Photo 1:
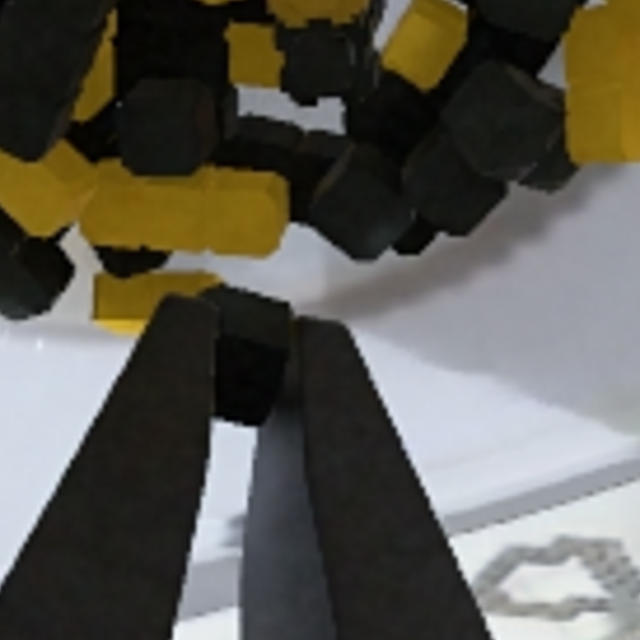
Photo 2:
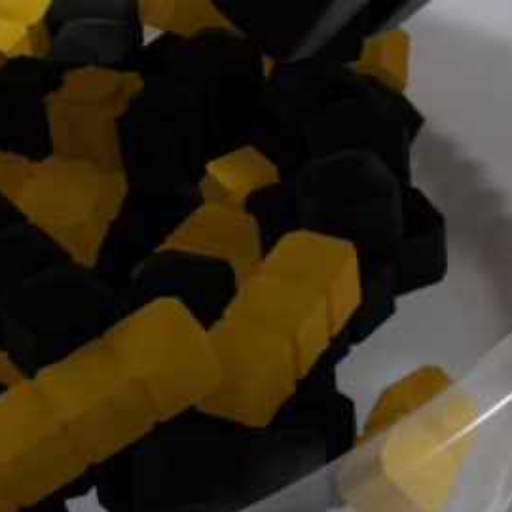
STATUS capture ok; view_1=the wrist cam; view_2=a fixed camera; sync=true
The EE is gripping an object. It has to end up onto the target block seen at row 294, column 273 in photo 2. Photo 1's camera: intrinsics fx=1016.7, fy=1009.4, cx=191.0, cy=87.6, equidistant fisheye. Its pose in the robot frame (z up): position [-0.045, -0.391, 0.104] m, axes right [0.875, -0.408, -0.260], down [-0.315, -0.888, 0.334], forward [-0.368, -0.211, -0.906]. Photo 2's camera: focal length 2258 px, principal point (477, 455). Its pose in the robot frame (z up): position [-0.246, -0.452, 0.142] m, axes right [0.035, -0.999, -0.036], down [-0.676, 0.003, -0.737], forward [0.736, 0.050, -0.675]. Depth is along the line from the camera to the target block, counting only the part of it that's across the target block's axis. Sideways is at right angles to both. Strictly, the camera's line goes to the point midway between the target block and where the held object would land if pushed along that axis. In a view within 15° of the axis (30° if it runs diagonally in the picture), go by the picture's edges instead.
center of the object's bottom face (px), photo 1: (235, 331)
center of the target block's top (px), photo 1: (171, 224)
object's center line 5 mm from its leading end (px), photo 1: (237, 370)
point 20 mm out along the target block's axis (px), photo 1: (105, 331)
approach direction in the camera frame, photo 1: [0.26, -0.33, 0.91]
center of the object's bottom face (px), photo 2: (304, 48)
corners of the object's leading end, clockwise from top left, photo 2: (235, 38), (310, 24), (372, 57), (297, 73)
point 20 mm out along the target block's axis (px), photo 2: (249, 105)
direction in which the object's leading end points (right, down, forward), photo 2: [-0.14, 0.85, 0.51]
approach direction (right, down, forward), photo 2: [0.04, 0.74, 0.67]
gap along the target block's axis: 19.0 mm
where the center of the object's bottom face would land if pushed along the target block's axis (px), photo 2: (322, 224)
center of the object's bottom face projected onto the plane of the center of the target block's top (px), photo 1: (279, 226)
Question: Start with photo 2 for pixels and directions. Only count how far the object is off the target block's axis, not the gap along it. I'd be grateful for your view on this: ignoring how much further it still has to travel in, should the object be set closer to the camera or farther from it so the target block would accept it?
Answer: closer
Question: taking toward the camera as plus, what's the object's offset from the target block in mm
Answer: -9.7 mm
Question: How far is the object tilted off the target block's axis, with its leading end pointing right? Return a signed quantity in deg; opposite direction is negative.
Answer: -11
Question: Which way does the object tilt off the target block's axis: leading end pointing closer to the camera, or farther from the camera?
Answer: closer
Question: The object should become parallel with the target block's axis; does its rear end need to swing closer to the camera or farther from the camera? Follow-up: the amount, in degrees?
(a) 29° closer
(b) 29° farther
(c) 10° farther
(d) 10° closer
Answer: d
